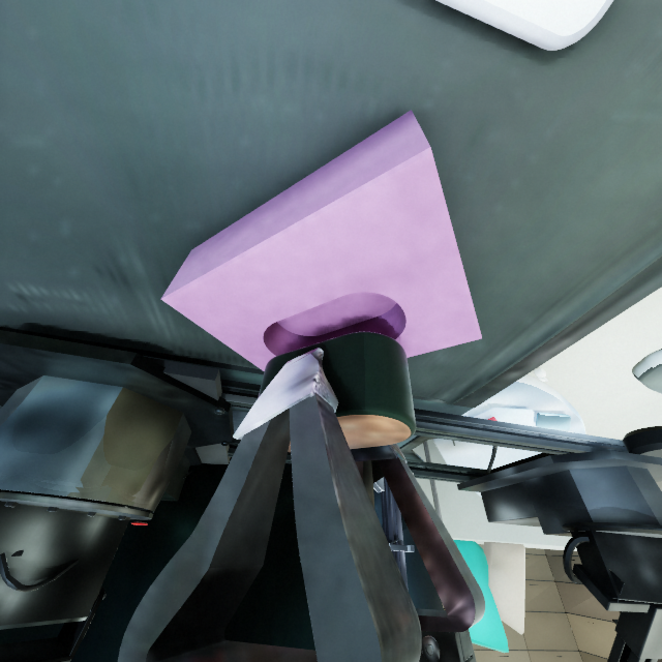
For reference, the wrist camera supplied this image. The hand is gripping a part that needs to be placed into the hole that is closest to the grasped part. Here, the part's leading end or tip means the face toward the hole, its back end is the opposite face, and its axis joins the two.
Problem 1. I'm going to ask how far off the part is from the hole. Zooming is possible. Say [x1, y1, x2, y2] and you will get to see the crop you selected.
[210, 230, 450, 470]
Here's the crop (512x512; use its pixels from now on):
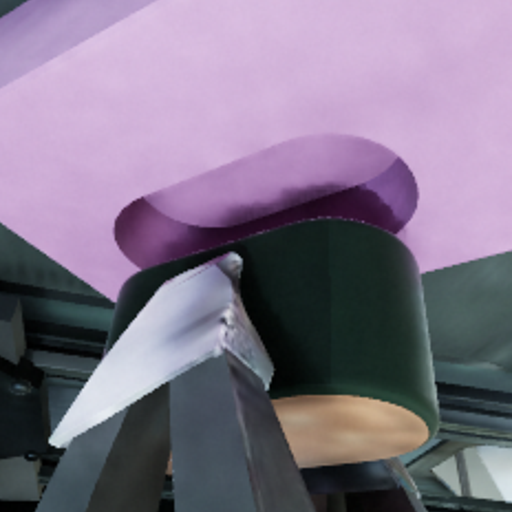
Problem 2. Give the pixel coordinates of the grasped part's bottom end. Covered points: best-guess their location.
(260, 287)
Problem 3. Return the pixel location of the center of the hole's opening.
(257, 224)
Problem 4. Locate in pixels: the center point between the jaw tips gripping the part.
(276, 317)
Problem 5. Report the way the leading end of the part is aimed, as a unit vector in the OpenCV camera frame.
[0.06, -0.78, 0.63]
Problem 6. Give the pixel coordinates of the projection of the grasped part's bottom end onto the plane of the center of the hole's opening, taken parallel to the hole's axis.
(262, 247)
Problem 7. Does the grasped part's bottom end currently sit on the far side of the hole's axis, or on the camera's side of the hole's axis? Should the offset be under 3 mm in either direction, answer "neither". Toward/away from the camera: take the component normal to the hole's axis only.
Far side
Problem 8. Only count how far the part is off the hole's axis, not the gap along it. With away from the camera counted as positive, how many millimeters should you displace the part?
-9 mm
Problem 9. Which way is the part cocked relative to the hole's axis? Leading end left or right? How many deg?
Right, 1 degree
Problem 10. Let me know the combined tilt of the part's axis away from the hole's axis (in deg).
1 degree
